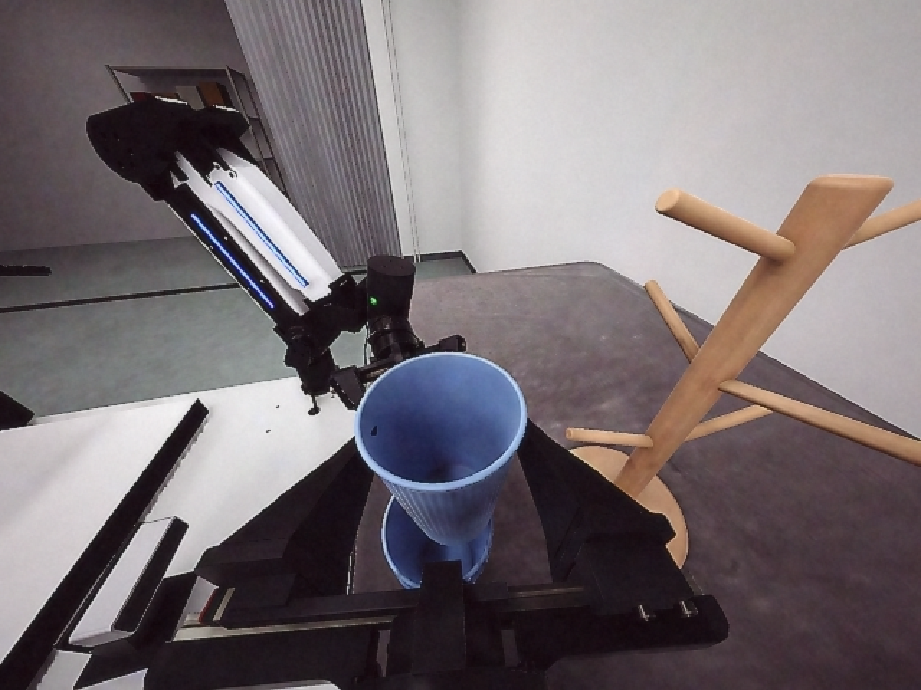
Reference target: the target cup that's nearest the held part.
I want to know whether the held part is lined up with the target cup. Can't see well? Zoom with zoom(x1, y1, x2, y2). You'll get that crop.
zoom(300, 290, 620, 610)
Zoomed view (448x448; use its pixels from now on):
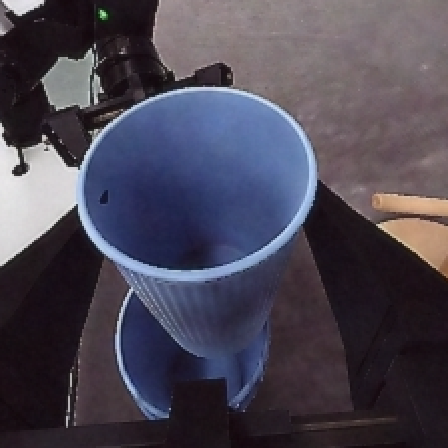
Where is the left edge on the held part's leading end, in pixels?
(162, 308)
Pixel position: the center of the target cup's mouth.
(193, 319)
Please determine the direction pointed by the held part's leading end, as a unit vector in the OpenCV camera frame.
[0.05, 0.80, 0.60]
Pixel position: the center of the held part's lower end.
(216, 295)
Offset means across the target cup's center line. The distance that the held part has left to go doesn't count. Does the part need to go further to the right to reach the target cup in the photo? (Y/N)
N
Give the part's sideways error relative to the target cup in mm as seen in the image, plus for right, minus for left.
+13.3 mm
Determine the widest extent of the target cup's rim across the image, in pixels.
167 px
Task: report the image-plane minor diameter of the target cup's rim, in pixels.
143 px
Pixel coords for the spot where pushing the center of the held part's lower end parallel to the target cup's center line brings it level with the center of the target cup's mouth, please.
(217, 307)
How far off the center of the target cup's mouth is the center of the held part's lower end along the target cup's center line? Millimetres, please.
Unclear from this far: roughly 12 to 37 mm. A closer look would settle it.
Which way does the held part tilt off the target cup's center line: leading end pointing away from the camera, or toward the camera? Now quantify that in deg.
Toward, 1°
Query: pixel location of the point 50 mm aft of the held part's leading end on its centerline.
(209, 244)
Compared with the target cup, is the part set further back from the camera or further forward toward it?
Further back
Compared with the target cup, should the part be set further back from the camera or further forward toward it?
Further forward
